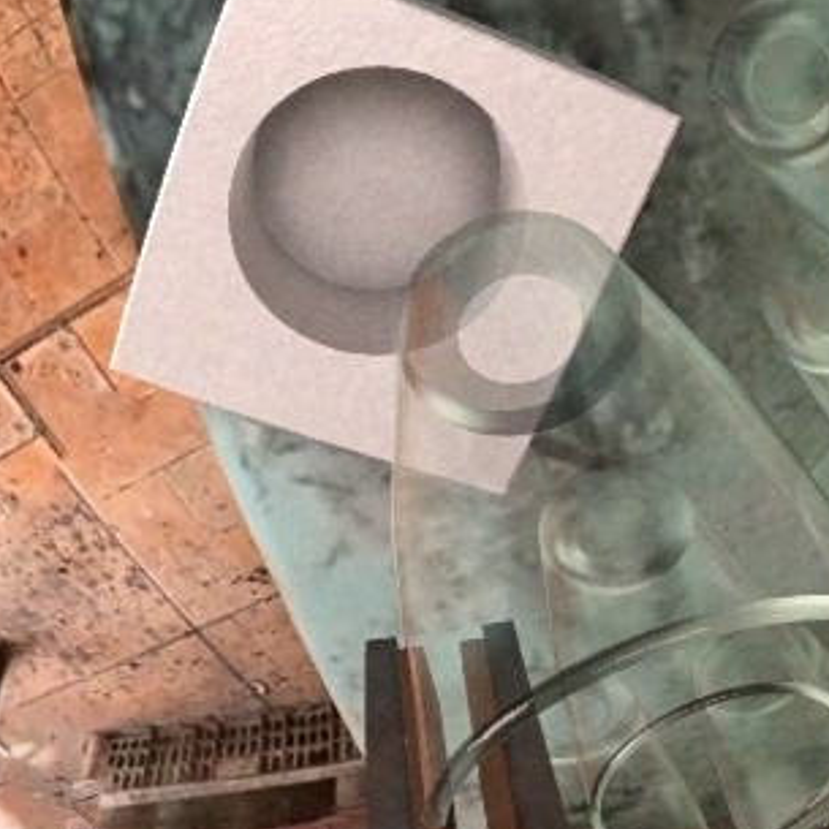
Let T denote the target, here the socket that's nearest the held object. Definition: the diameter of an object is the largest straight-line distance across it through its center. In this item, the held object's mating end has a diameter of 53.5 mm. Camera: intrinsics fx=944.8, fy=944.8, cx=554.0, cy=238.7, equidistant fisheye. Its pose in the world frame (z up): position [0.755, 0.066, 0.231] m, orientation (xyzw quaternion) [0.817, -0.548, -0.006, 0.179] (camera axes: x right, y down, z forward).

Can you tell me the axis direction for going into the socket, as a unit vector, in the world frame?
[0.00, 0.00, -1.00]
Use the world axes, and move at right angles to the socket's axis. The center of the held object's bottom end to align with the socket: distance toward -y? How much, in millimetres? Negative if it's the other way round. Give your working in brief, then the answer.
Move to the right ≈ -21.6 mm, along [0.57, -0.82, 0.00]
Move away from the viewer ≈ -22.8 mm, along [-0.82, -0.57, 0.00]
y: -21.6 × -0.82 + -22.8 × -0.57 = 30.7 mm
=> -30.7
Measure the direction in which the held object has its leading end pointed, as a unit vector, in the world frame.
[0.11, 0.10, -0.99]
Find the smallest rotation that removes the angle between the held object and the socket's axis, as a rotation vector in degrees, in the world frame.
[-6, 6, 0]
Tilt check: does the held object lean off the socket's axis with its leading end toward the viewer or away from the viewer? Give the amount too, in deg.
toward, 9°
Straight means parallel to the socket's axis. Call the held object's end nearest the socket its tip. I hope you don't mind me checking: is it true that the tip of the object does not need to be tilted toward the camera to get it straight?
Yes
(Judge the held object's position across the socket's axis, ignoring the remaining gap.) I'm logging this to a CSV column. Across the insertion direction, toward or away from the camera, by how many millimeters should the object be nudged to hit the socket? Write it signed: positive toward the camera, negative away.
22.8
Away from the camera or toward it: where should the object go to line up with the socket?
Toward it
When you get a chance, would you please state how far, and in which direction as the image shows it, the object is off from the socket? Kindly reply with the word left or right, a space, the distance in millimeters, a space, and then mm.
right 21.6 mm
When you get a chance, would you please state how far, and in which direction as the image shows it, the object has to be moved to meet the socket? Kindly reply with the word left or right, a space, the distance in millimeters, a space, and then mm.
left 21.6 mm
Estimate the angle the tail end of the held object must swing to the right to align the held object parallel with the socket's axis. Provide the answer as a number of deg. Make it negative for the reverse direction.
-1
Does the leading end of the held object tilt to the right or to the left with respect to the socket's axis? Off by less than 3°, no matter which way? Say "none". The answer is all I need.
none
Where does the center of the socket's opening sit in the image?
(377, 216)
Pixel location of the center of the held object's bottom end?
(514, 315)
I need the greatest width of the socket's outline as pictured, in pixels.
299 px
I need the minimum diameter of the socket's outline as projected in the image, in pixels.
287 px
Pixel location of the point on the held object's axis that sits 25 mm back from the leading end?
(543, 387)
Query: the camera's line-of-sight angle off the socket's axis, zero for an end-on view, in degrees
16°
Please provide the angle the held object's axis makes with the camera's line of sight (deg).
32°
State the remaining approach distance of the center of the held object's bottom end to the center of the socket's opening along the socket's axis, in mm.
10.7 mm
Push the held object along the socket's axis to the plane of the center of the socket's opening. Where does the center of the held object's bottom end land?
(507, 296)
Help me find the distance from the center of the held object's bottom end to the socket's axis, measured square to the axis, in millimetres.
31.4 mm
